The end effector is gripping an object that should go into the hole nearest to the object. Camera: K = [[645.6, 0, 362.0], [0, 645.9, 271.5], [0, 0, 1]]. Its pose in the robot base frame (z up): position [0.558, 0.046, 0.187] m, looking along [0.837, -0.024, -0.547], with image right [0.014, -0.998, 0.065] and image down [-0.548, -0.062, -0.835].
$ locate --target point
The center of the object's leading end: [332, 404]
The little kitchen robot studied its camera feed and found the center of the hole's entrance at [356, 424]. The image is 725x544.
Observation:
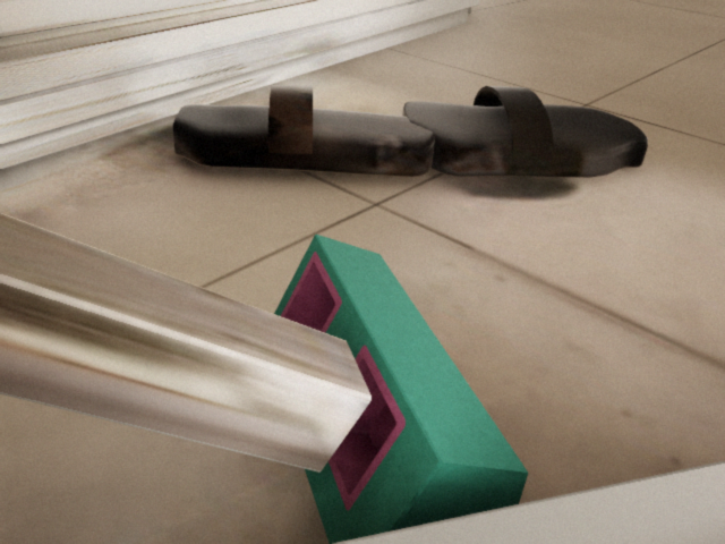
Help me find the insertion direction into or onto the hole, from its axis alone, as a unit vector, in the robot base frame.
[0.30, -0.85, -0.43]
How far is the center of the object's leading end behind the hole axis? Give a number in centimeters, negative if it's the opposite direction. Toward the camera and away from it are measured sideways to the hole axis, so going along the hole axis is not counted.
-0.5
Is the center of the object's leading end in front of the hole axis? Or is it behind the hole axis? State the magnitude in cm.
0.5 cm in front
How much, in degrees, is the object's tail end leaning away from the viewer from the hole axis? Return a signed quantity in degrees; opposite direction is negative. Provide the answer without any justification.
0.0
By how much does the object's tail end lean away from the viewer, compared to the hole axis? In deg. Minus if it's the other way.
0.0
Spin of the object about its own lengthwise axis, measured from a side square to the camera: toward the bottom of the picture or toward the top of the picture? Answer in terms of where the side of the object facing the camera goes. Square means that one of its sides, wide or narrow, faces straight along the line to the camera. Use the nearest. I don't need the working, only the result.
down
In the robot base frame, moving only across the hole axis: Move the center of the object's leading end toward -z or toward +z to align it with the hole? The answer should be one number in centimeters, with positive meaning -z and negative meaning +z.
0.6
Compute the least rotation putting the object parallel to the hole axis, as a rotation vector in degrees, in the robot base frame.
[-4, -3, 4]
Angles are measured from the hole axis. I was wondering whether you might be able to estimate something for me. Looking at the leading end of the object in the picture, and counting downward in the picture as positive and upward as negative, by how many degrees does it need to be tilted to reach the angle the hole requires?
-6.7°
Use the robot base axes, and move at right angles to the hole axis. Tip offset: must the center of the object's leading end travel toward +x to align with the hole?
yes
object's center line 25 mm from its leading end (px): [235, 374]
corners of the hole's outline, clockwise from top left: [363, 357], [397, 423], [349, 496], [321, 425]
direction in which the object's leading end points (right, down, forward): [0.80, 0.35, 0.48]
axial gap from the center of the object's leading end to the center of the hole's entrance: 1.1 cm
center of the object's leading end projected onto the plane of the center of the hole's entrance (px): [371, 410]
